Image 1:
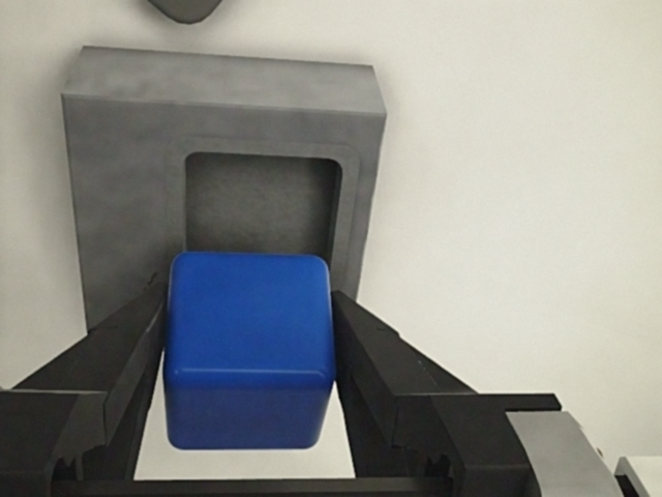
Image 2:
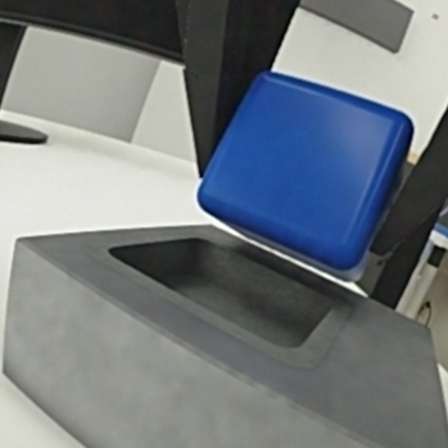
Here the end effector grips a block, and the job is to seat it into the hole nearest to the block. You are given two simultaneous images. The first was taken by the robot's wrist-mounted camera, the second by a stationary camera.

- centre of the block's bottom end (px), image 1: [247, 292]
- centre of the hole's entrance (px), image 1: [260, 221]
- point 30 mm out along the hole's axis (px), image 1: [261, 292]
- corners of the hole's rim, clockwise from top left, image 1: [182, 150], [344, 159], [328, 283], [183, 279]
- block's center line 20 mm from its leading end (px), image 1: [247, 353]
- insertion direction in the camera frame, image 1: [-0.08, -0.59, 0.80]
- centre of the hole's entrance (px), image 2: [233, 278]
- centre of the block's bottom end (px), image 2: [282, 251]
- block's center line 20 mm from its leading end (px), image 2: [313, 182]
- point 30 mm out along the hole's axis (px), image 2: [284, 146]
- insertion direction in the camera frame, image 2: [-0.36, 0.89, 0.29]
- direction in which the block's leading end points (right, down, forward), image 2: [-0.42, 0.91, 0.05]
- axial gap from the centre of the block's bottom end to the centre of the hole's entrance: 6 mm
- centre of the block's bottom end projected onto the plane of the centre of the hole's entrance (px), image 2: [273, 271]
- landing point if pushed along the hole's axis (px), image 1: [247, 279]
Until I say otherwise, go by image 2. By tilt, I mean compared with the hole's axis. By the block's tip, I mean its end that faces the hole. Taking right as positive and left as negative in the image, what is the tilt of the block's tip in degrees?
-3.3°
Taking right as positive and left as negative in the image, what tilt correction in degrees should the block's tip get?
3.3°
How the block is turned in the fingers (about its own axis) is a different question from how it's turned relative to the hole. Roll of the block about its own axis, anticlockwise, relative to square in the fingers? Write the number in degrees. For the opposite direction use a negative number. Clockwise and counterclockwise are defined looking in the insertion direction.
-0.7
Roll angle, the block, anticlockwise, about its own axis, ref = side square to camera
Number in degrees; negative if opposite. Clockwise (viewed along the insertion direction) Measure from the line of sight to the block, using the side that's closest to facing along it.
-14.4
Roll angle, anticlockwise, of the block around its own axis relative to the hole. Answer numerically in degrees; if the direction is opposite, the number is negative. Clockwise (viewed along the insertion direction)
-0.3
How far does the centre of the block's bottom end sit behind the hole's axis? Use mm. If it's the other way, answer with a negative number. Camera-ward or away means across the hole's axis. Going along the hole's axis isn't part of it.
19
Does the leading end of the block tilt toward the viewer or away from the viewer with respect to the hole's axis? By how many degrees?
14.1° toward
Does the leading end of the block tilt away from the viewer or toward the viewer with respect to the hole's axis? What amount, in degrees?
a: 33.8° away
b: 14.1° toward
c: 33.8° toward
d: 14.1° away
b
